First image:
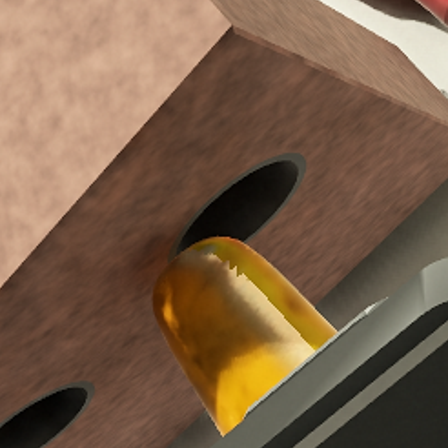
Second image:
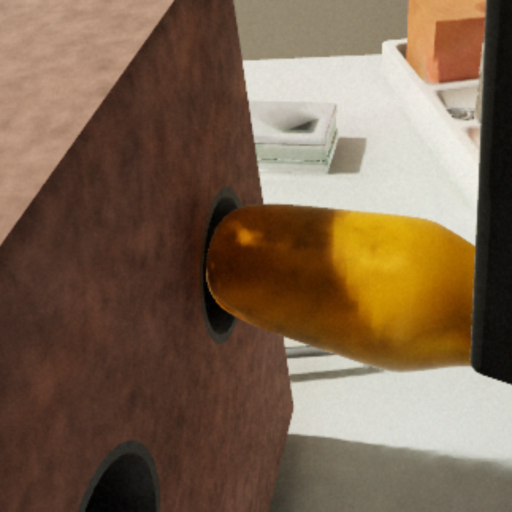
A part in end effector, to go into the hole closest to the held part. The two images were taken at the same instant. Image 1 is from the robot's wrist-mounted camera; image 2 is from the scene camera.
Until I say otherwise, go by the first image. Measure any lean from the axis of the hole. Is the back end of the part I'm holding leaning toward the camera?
No.
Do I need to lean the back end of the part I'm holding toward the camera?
Yes.
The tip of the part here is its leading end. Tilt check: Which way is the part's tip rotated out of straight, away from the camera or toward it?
The tip is rotated 9° toward the camera.
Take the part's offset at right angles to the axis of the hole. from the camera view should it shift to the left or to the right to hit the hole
to the right
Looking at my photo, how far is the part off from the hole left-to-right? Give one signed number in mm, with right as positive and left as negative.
-11.3 mm
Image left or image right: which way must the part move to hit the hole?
Image right
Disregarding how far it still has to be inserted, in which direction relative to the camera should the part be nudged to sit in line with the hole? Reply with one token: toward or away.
away
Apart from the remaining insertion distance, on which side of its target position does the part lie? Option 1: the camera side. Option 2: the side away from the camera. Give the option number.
1
